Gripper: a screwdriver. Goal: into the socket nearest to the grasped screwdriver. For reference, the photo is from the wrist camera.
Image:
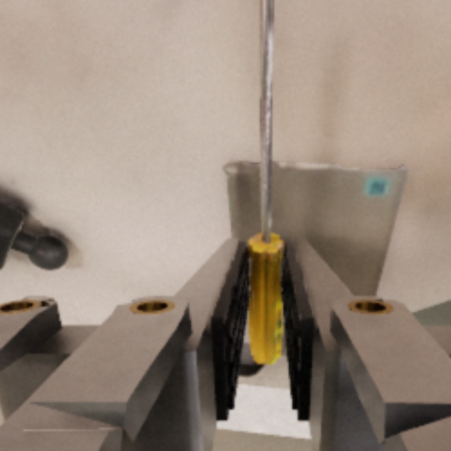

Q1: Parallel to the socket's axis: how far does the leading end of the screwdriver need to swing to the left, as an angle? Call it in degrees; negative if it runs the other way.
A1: 0

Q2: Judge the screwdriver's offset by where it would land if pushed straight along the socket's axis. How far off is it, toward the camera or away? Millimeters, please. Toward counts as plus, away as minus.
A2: +1.9 mm

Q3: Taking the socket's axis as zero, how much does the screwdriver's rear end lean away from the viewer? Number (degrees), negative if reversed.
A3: -1

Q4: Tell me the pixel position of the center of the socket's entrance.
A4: (244, 358)

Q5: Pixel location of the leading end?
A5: (266, 355)

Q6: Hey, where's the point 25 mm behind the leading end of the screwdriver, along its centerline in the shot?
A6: (266, 314)

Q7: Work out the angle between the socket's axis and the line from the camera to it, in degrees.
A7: 39

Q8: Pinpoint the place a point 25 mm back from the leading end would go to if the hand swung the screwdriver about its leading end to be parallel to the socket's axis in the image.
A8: (266, 313)

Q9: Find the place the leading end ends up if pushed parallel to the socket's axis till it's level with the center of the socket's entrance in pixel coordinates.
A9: (266, 361)

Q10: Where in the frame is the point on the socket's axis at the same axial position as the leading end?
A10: (244, 352)

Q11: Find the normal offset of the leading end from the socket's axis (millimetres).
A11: 9.4

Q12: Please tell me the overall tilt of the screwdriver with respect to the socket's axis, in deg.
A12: 1
